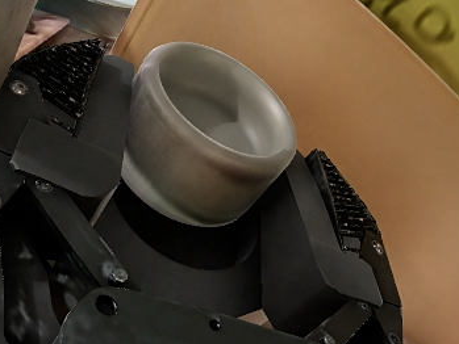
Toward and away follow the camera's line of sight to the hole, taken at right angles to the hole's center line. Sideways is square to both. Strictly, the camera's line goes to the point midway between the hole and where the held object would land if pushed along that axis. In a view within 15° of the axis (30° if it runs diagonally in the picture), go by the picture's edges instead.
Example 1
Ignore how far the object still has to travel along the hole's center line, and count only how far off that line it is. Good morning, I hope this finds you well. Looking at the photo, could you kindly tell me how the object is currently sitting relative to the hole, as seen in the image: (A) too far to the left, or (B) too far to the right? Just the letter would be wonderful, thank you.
A

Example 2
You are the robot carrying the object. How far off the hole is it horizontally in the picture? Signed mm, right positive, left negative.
-9.7 mm

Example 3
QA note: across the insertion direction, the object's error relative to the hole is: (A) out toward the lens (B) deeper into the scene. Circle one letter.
B
